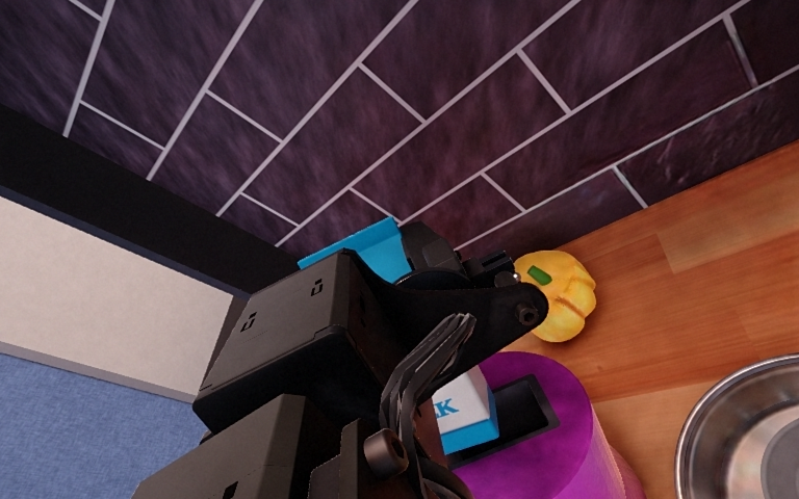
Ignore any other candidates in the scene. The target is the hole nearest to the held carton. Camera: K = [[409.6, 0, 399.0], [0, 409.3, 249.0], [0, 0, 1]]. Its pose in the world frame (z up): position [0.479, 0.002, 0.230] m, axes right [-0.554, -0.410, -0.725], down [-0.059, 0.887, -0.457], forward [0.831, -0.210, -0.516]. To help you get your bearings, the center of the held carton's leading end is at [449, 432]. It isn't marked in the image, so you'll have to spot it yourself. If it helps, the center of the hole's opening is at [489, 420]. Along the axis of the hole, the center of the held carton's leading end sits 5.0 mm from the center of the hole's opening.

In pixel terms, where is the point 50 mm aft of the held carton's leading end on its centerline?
[395, 334]
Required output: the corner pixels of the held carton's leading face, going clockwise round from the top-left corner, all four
[407, 427], [495, 397], [501, 439], [400, 471]
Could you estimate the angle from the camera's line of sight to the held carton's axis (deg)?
55 degrees
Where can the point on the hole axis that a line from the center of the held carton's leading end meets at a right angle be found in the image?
[484, 412]
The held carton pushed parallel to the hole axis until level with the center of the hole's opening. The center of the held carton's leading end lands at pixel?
[454, 440]
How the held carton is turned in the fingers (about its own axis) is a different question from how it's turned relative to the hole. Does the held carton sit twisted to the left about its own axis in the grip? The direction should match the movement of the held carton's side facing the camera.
Yes
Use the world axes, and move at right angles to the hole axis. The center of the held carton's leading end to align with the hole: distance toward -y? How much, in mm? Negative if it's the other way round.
+13.7
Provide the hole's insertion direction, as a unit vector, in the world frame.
[0.00, 0.46, -0.89]
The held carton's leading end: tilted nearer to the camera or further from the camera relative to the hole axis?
Nearer
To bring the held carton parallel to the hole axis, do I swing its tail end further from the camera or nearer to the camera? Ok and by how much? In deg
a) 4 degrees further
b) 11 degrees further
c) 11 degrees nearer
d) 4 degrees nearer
c
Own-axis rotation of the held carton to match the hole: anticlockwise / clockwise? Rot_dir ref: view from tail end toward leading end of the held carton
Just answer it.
Anticlockwise
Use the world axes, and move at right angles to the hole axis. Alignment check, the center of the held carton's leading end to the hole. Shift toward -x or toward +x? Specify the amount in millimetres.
-x, 7.6 mm
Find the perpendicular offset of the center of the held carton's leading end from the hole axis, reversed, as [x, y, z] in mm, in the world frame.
[-7.6, -13.7, -7.2]
